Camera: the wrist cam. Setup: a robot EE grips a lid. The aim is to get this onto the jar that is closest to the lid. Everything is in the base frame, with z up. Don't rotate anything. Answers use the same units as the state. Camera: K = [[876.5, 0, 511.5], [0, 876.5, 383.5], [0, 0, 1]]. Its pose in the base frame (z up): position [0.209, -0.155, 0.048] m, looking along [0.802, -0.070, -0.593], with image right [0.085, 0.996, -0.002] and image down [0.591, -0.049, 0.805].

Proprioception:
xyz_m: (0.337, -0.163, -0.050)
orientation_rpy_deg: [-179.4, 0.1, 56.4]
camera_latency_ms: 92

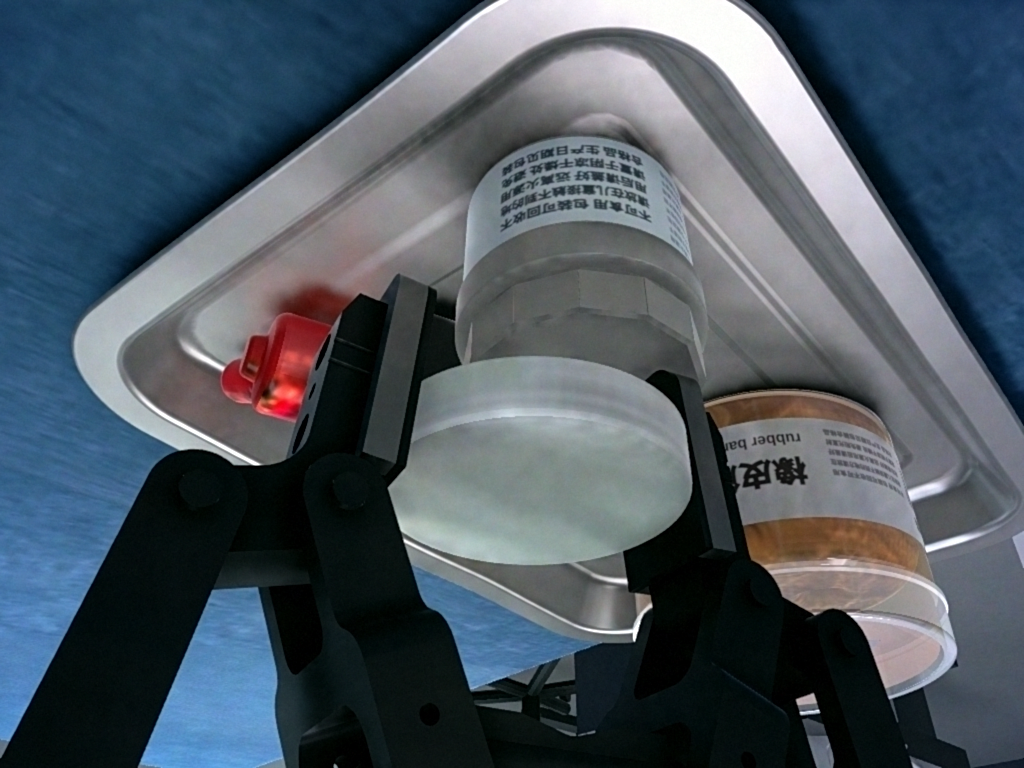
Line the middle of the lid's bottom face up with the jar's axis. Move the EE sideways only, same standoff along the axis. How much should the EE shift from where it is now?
(0.008, 0.010, 0.000)
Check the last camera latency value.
92 ms
